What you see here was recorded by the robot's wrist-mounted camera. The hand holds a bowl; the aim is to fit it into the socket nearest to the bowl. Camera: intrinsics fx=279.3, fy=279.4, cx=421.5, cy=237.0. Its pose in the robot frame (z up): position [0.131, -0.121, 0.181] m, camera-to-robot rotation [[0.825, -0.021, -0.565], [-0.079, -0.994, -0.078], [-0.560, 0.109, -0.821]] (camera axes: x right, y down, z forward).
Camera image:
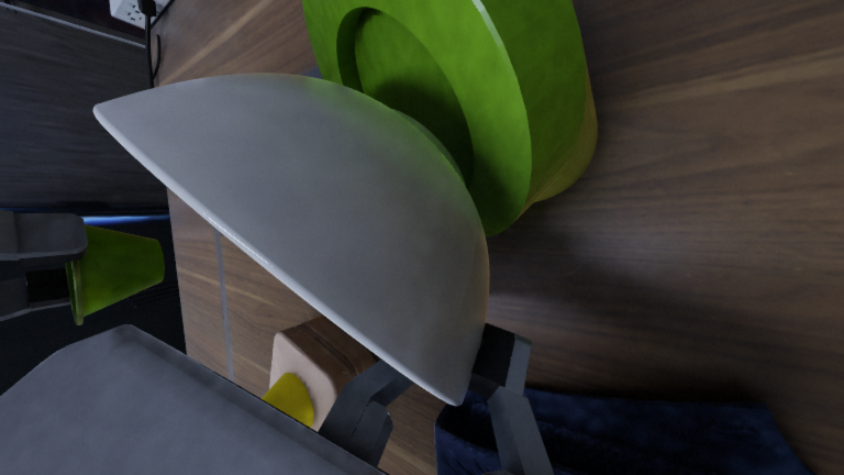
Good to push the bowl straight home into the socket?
Not yet. Swing the bowl's rear end 8° toward the top of the picture and 3° away from the viewer, pivoting on its leading end. Shift the bowl 17 mm toward the top of the picture and 3 mm toward the viewer. Then slide it straight in.

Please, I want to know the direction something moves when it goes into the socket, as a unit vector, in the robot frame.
[0.43, 0.55, -0.72]

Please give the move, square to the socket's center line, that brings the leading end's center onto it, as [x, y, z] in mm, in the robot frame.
[-2.5, 14.6, 9.6]

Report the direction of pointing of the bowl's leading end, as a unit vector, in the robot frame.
[0.35, 0.66, -0.67]

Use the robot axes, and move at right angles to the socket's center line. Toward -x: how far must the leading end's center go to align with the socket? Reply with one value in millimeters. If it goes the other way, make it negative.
3
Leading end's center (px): (412, 166)
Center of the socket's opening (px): (400, 125)
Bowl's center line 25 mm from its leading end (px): (376, 204)
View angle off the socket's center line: 62°
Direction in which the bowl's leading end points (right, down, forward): [0.61, -0.73, 0.30]
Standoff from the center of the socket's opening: 5 mm
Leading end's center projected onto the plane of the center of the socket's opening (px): (420, 160)
